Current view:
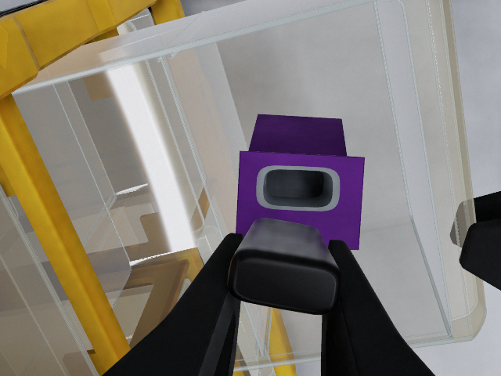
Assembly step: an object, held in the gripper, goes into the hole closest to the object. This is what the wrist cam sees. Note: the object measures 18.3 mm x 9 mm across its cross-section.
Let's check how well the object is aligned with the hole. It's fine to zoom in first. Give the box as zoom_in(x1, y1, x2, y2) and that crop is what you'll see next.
zoom_in(210, 130, 390, 310)
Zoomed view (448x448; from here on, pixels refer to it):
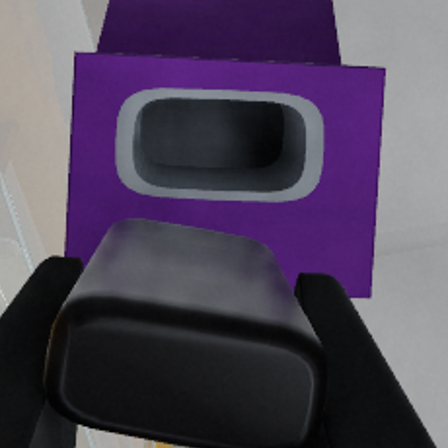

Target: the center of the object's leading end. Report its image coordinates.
[187, 267]

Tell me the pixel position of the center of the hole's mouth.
[219, 145]

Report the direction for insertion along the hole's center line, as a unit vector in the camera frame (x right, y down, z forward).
[0.05, -0.06, 1.00]

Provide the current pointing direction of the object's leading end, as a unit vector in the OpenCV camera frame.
[0.06, -0.04, 1.00]

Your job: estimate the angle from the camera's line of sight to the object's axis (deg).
7

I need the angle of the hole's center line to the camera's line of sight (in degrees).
4

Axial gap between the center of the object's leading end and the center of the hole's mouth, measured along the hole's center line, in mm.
Can't tell exactly from nearly end-on: roughly 1 to 18 mm. A look from the side would settle it.

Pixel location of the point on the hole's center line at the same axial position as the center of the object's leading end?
[223, 154]

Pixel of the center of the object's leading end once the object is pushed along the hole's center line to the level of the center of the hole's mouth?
[186, 248]

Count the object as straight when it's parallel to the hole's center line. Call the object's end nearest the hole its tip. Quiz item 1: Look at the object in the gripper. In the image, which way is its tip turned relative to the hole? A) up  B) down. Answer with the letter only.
B

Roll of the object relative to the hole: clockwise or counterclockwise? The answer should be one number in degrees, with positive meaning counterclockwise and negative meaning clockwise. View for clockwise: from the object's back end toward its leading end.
-7

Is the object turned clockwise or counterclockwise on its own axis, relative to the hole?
clockwise

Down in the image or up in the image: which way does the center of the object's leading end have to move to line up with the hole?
up

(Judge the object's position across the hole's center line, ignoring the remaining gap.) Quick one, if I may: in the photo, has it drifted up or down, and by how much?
Down, 12.0 mm

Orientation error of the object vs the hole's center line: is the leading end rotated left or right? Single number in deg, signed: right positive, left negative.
1

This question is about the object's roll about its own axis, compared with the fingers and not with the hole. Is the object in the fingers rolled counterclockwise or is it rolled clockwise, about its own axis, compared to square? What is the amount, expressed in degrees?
7° clockwise
